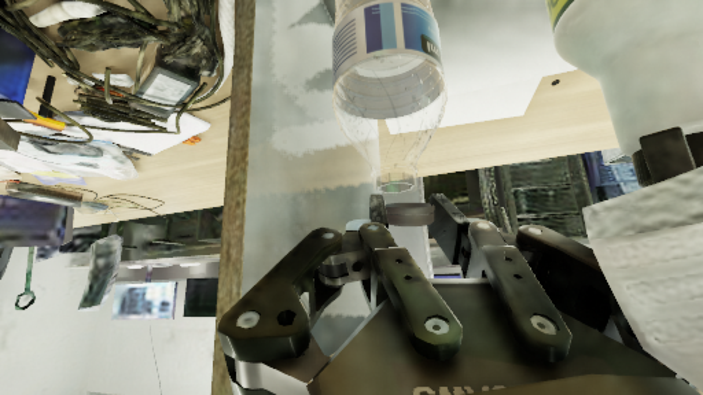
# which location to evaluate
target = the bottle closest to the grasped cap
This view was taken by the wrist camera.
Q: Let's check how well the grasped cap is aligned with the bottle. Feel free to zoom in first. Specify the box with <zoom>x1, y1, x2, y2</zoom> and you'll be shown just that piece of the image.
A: <zoom>330, 110, 470, 250</zoom>
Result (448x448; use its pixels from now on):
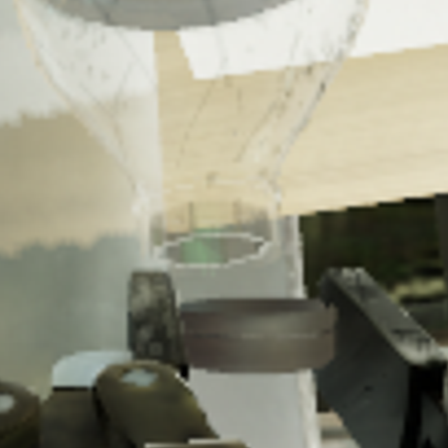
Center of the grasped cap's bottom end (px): [252, 305]
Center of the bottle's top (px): [210, 251]
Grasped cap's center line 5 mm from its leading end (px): [253, 335]
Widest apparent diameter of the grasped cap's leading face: 162 px
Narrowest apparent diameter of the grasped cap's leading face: 18 px
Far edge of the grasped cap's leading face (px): [252, 296]
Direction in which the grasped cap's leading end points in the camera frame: [-0.03, -1.00, -0.08]
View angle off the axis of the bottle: 74 deg
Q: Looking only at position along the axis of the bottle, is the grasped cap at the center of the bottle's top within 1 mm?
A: No
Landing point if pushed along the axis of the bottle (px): [247, 244]
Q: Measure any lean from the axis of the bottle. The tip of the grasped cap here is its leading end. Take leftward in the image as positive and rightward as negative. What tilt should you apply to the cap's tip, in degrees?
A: 4°
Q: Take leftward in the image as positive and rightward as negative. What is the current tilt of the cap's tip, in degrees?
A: -4°
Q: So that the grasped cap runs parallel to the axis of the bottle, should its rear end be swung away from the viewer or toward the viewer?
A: Toward
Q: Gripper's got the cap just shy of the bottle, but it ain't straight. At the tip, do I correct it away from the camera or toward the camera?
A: Away
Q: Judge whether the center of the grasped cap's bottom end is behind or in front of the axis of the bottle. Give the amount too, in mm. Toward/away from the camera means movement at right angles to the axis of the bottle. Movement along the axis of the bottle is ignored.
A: Hard to tell from this view: somewhere between 10.0 mm in front and 2.0 mm behind. I'd look again from closer, or from another side.
